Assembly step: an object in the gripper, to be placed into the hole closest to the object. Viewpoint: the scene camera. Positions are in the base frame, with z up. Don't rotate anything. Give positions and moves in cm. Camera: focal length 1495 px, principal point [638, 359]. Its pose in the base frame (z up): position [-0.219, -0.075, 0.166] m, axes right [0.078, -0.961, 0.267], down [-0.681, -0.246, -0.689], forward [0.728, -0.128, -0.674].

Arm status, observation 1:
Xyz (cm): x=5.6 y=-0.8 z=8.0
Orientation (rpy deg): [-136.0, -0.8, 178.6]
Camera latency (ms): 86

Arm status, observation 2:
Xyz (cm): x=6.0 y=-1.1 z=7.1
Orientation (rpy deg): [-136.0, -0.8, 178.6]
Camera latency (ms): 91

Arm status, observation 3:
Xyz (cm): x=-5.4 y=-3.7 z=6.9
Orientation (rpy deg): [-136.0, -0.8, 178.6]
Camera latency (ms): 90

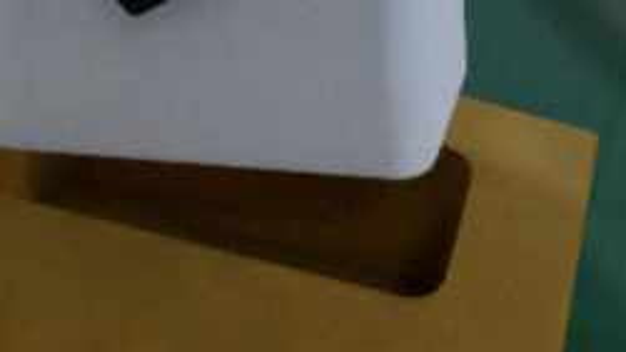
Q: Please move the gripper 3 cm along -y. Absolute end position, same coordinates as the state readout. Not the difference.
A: x=-5.4 y=-6.7 z=6.9
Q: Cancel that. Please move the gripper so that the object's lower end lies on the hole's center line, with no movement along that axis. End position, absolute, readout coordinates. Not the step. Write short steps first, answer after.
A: Now at x=-5.4 y=-3.7 z=6.9
Move by x=-0.4 y=-0.1 z=0.0
x: -5.4 - 0.4 = -5.8
y: -3.7 - 0.1 = -3.8
z: 6.9 + 0.0 = 6.9
Answer: x=-5.8 y=-3.8 z=6.9
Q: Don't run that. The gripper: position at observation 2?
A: x=6.0 y=-1.1 z=7.1
